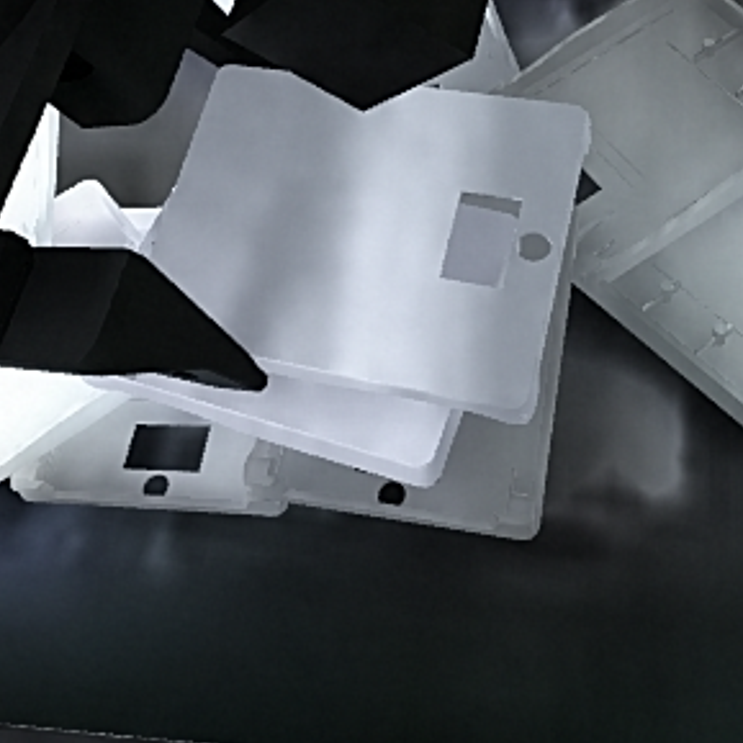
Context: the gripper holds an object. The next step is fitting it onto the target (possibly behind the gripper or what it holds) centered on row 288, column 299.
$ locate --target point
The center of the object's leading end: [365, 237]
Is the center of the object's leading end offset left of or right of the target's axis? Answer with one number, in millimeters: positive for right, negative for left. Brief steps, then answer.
Lower end at [365, 237], target at [299, 288]
Gap along the axis ≈ 17.4 mm
Pushed straight on, it lands at [375, 282]
Its miss has a component of 75.3 px right
Scale that way ≈ 4.36 px/mm
Offset = 75.3 / 4.36 = 17.3 mm
Answer: 17.3

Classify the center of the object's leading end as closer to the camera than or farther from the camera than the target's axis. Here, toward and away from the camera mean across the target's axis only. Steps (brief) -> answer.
Lower end at [365, 237], target at [299, 288]
Gap along the axis ≈ 17.4 mm
Pushed straight on, it lands at [375, 282]
Its miss has a component of 14.2 px closer to the camera
Scale that way ≈ 3.57 px/mm
Offset = 14.2 / 3.57 = 4.0 mm
Answer: closer

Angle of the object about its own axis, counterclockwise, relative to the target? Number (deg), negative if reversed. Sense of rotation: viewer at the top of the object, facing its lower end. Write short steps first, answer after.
Across its lower end, its midline runs from [187, 207] to [564, 269]
Matched to the target, that would run from [191, 198] to [562, 281]
So it's rolled about 3° counterclockwise
Answer: 3

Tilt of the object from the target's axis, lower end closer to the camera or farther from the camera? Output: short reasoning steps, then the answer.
If it were straight, the object would be seen about 37° from end-on
It's seen about 27° from end-on
Its top leans 37 - 27 = 10° closer to the camera, so its lower end points farther from the camera
Answer: farther

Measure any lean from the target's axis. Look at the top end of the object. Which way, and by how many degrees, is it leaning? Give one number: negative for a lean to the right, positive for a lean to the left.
+8°

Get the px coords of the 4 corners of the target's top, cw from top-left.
[196, 144], [524, 214], [432, 474], [66, 364]

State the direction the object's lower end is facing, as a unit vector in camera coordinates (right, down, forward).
[0.24, 0.48, 0.84]

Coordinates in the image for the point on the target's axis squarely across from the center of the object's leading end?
[285, 243]
